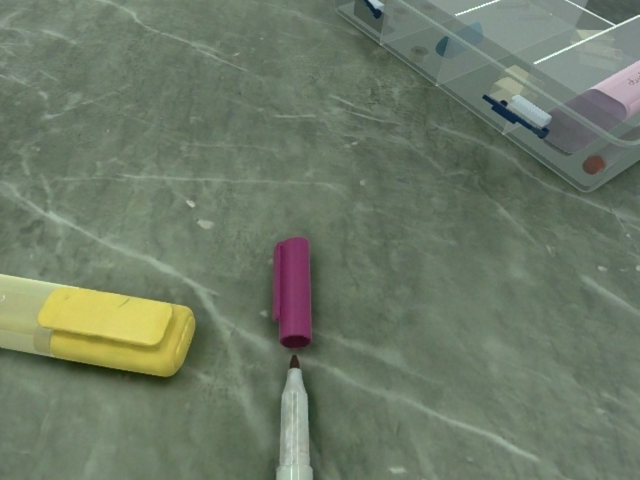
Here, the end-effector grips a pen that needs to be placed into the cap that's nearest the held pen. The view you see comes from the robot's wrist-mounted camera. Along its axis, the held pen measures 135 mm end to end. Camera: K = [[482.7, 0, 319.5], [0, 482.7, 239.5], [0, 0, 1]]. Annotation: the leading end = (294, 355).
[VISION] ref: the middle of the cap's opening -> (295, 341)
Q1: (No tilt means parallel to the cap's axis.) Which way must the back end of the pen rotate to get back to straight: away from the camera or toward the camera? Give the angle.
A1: Away from the camera, 3.4°
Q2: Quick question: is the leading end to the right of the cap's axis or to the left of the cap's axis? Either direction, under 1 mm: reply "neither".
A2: neither
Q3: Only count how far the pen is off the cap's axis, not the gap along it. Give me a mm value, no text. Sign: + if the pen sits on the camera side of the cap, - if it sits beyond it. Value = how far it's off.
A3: 1.6
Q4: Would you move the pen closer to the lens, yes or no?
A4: No
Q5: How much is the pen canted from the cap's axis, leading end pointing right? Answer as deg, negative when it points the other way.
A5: 0.8
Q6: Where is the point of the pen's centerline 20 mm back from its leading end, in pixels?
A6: (294, 415)
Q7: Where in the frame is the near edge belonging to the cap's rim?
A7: (295, 335)
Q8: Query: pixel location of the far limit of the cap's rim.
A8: (295, 347)
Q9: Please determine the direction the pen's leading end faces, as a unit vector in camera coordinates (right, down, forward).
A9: [-0.03, -0.76, 0.65]
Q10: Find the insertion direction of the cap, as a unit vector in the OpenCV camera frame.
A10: [-0.05, -0.79, 0.61]
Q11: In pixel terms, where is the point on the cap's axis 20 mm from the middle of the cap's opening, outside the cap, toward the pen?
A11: (296, 401)
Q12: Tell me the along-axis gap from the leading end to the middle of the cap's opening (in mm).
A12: 5.5
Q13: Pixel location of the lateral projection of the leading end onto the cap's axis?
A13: (295, 357)
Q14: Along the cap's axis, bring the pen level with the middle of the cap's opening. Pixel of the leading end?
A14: (294, 339)
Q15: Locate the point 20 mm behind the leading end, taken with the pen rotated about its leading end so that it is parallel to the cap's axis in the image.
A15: (295, 417)
